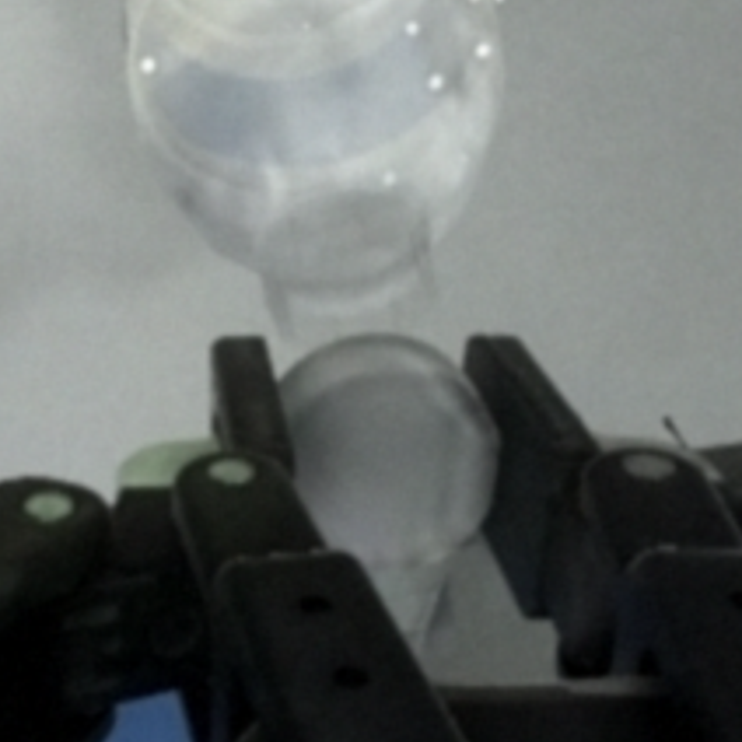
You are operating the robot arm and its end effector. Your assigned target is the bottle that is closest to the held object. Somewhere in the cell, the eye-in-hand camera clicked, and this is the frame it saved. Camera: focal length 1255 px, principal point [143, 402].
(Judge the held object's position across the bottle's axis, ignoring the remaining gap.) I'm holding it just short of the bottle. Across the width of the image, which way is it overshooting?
To the left.
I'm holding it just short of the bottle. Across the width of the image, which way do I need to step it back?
To the right.
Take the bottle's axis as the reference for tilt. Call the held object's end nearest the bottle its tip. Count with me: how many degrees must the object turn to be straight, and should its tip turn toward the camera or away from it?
24 degrees, toward the camera.
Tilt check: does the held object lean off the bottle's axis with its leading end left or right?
Left
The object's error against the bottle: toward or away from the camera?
Away
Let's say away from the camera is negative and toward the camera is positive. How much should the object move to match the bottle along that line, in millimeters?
+4.5 mm
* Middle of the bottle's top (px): [352, 300]
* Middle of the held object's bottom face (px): [367, 433]
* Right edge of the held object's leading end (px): [479, 410]
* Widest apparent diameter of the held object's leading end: 227 px
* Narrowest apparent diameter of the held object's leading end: 197 px
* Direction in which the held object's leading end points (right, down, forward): [-0.01, -0.42, 0.91]
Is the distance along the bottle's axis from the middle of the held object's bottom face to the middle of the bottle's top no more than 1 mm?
No
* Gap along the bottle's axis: 20.2 mm
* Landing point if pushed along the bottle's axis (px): [348, 322]
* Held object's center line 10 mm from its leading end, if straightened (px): [377, 495]
